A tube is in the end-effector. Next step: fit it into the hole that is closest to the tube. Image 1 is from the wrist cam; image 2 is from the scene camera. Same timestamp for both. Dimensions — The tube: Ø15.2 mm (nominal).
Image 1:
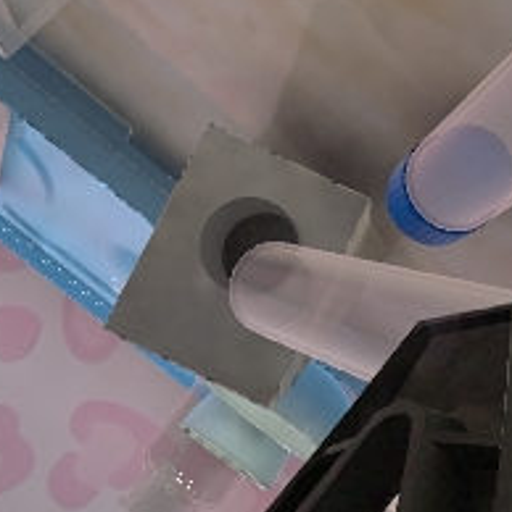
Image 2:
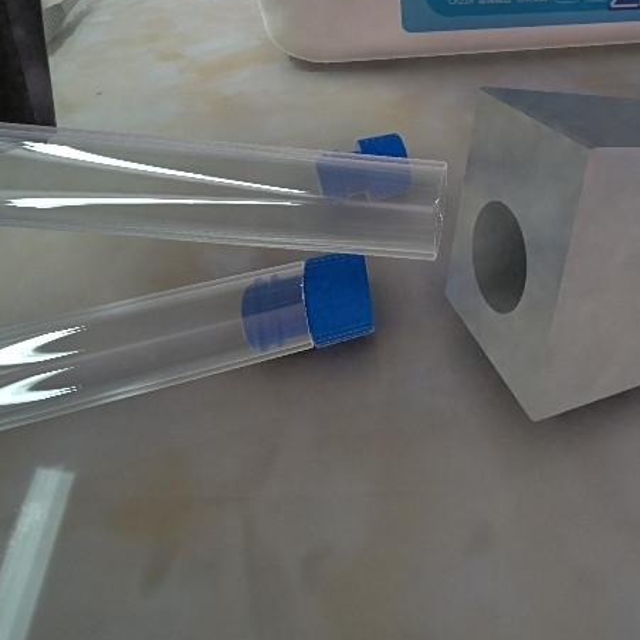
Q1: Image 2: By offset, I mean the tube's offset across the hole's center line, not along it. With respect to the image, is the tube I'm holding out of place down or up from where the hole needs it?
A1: up
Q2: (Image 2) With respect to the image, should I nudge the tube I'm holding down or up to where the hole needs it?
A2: down
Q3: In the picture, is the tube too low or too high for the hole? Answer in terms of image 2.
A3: It's too high in the picture.
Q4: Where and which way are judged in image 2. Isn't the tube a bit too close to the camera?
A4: No
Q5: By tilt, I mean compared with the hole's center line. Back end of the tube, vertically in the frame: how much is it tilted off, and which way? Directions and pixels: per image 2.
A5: 10.0°, up
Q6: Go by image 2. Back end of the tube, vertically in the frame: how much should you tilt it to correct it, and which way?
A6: 10.0°, down
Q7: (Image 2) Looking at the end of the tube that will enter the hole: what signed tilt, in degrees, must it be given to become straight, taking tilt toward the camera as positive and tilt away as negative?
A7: -26.8°
